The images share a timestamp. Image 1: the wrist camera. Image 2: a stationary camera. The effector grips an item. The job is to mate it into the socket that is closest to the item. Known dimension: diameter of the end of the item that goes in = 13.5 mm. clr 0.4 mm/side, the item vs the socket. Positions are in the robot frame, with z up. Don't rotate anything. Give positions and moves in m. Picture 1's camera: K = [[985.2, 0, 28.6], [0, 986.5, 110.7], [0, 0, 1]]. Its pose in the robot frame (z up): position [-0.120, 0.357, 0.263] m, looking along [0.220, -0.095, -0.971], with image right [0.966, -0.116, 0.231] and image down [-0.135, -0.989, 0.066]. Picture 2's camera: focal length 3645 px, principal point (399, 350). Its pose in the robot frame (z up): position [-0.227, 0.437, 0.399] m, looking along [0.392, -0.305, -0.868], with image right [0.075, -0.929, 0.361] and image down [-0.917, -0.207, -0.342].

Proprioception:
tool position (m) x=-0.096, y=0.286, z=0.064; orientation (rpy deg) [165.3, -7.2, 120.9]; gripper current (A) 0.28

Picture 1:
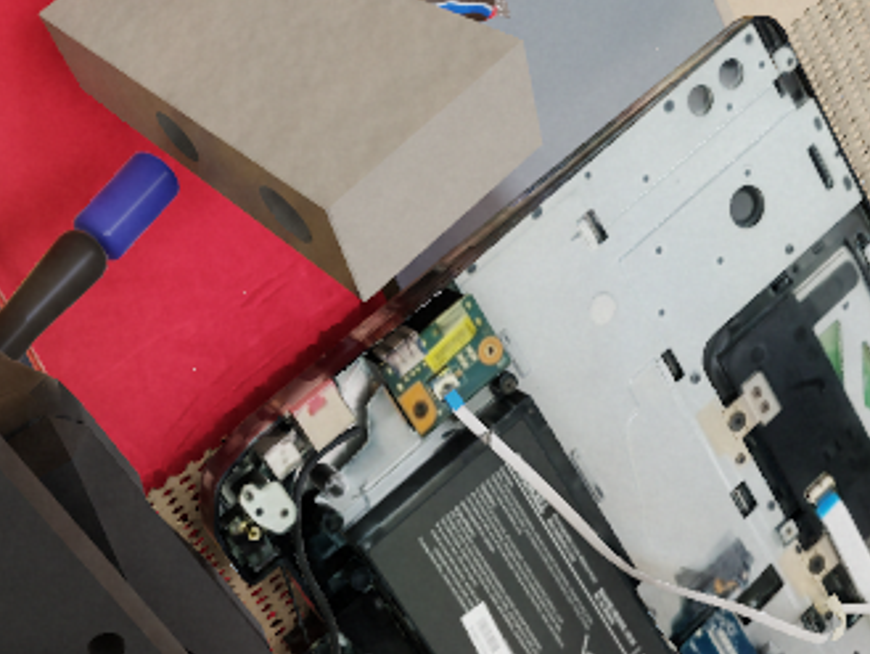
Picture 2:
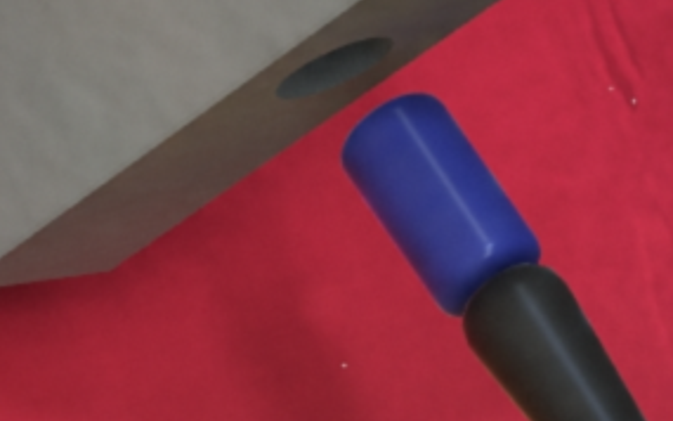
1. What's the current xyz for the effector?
x=-0.096, y=0.286, z=0.064
